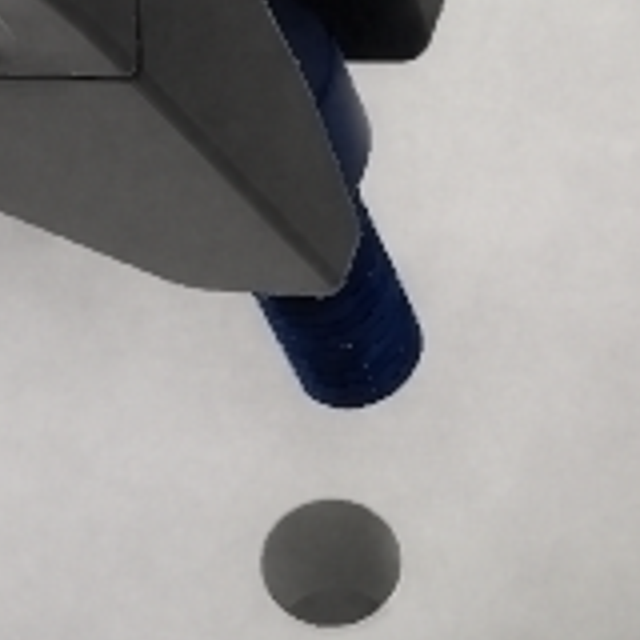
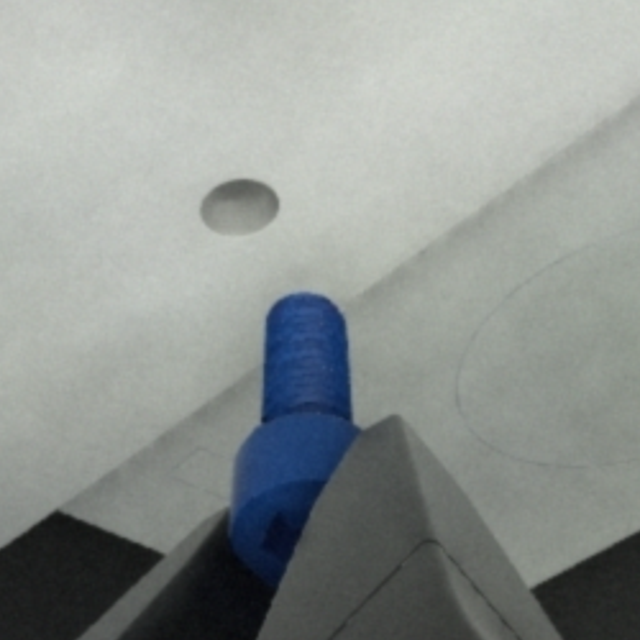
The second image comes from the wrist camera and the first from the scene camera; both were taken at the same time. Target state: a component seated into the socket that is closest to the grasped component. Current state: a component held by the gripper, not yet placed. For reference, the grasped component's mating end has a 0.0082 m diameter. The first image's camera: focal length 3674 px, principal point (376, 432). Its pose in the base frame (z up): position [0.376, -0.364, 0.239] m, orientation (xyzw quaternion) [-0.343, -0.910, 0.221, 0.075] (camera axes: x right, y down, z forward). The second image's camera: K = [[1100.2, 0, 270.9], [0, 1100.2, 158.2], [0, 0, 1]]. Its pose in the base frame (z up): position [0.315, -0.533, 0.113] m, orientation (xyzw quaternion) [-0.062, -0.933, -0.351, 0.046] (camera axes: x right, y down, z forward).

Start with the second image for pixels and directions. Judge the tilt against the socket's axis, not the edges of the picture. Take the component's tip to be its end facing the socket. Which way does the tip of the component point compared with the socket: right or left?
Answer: Right
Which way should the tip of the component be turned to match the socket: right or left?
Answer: Left
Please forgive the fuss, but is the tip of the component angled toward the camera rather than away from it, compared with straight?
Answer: No
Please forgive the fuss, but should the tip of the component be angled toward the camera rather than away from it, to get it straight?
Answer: Yes
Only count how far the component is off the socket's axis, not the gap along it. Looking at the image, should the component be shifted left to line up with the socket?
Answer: Yes
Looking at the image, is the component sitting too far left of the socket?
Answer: No
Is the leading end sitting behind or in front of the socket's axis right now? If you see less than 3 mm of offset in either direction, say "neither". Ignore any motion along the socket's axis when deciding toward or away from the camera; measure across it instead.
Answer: neither
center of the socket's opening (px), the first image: (331, 562)
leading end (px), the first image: (360, 355)
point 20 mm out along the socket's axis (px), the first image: (323, 423)
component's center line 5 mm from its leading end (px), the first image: (339, 310)
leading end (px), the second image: (305, 324)
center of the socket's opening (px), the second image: (240, 209)
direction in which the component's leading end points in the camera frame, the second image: [0.01, -0.47, 0.88]
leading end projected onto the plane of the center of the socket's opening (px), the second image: (278, 191)
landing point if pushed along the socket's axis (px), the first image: (366, 499)
